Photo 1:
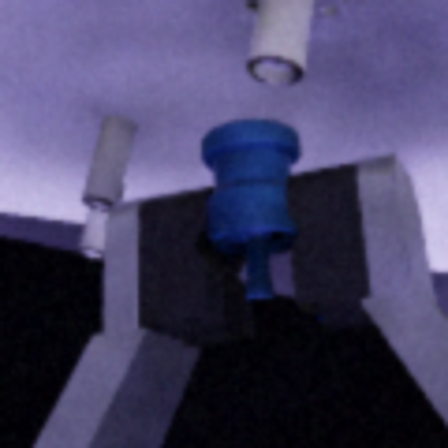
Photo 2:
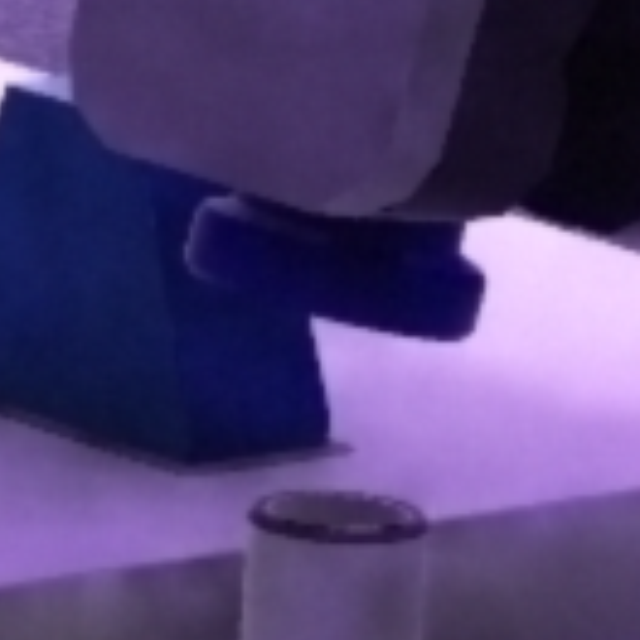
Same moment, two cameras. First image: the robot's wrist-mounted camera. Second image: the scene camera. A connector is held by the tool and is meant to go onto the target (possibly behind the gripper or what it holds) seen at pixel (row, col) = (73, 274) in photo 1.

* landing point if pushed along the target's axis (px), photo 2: (312, 517)
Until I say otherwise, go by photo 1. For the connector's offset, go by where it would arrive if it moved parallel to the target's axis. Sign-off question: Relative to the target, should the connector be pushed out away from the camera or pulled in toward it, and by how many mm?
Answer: In toward the camera, 0.8 mm
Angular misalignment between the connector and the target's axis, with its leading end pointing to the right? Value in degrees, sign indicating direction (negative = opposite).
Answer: -12
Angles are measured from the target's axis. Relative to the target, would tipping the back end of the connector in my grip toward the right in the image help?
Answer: No
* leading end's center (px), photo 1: (250, 137)
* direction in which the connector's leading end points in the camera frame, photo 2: [-0.24, 0.96, 0.10]
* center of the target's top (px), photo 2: (338, 510)
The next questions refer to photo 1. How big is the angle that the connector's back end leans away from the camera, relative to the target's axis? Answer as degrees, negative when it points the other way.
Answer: 0
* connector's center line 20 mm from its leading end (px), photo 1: (259, 285)
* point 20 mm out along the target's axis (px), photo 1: (253, 206)
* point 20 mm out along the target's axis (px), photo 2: (366, 91)
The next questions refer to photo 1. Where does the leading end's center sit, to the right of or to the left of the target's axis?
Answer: left
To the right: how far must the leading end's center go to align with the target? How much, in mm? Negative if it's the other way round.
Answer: 1.9
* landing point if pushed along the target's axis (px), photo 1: (261, 73)
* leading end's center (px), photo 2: (326, 304)
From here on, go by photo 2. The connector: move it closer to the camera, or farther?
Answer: Farther
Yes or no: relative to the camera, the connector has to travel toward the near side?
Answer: No
